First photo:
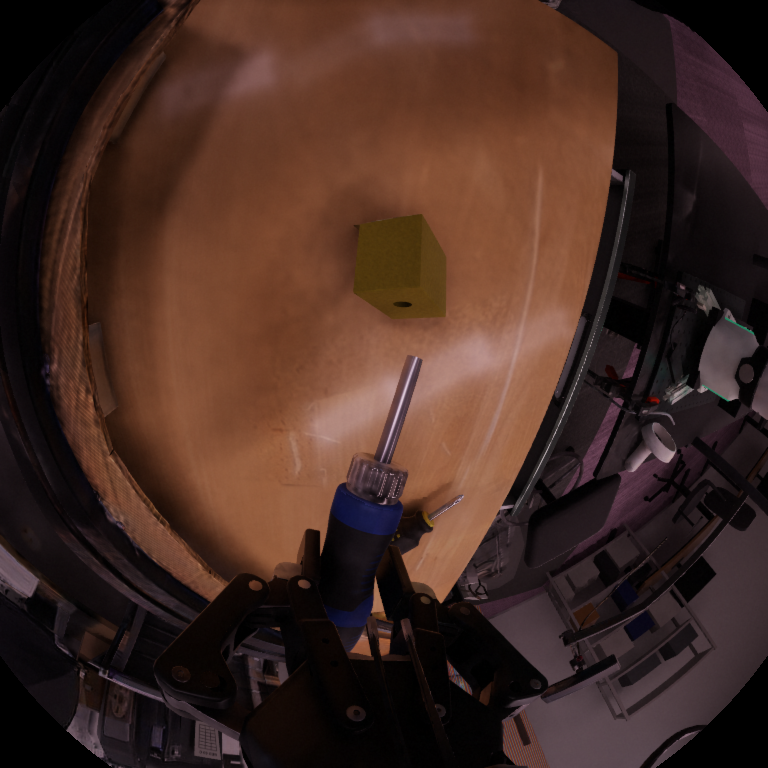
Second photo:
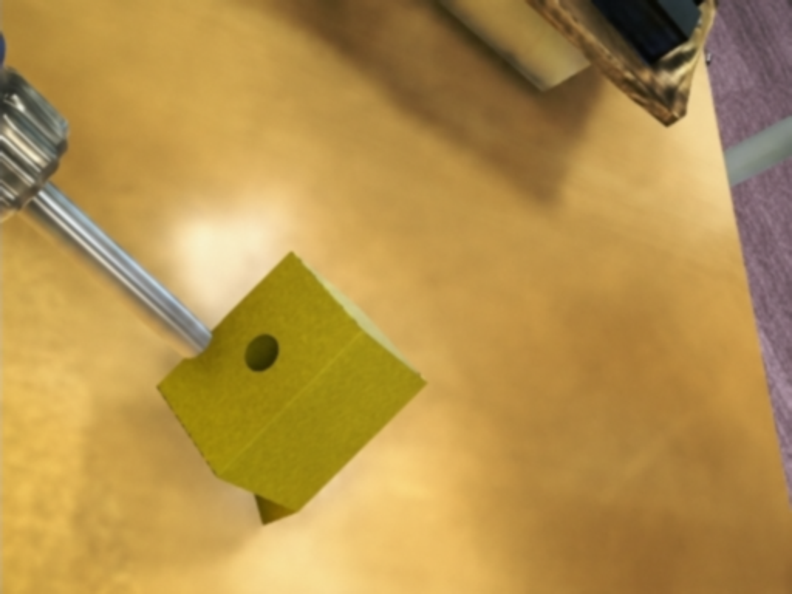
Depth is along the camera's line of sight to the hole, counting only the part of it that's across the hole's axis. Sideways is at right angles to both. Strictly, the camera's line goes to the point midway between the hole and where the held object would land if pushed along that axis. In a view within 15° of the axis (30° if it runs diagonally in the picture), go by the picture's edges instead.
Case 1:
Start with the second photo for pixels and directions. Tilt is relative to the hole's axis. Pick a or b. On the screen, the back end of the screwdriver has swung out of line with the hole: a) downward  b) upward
b

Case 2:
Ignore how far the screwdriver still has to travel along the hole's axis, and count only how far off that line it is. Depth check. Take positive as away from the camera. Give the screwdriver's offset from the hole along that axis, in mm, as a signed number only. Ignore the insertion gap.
-4.9

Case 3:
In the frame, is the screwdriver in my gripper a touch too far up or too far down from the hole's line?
down

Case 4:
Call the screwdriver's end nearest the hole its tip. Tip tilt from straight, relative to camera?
11.2° toward the camera.

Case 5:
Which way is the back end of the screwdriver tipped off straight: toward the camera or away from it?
The back end is tipped away from the camera.
